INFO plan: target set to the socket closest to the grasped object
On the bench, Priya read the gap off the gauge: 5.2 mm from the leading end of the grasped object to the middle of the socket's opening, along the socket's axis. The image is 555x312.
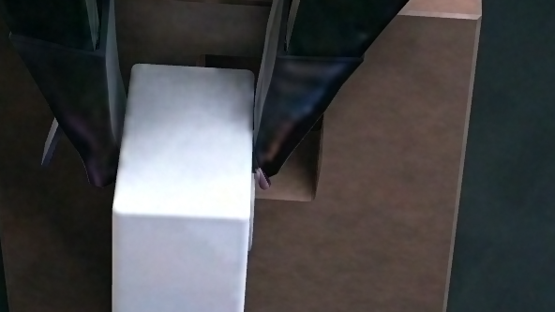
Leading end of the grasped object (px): [190, 137]
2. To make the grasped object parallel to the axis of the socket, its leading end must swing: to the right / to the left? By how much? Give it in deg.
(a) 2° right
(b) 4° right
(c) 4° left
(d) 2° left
b
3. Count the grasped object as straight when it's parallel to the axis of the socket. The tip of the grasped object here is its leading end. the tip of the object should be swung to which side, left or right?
right
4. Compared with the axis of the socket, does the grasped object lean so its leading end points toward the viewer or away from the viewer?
Away
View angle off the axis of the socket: 39°
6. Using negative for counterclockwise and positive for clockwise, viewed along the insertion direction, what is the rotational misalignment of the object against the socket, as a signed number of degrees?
+2°
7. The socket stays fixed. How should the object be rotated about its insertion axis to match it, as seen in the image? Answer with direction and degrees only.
counterclockwise 2 degrees
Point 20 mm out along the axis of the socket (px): [247, 210]
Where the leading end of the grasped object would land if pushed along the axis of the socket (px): [194, 117]
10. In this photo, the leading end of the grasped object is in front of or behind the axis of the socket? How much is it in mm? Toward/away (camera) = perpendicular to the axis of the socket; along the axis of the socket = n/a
0.5 mm in front
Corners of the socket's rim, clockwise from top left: [191, 53], [326, 61], [320, 202], [193, 194]
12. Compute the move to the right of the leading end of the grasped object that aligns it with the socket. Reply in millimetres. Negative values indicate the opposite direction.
10.7
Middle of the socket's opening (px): [257, 130]
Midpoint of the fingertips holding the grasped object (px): [187, 172]
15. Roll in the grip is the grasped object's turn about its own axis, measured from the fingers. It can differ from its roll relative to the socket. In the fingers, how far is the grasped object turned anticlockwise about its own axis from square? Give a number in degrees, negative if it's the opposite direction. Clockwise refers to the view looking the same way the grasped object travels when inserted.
1
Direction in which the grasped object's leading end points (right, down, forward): [-0.01, -0.61, 0.79]
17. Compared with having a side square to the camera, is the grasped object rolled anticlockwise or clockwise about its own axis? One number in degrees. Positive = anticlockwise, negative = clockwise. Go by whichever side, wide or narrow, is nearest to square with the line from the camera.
2
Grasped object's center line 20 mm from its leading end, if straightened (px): [175, 219]
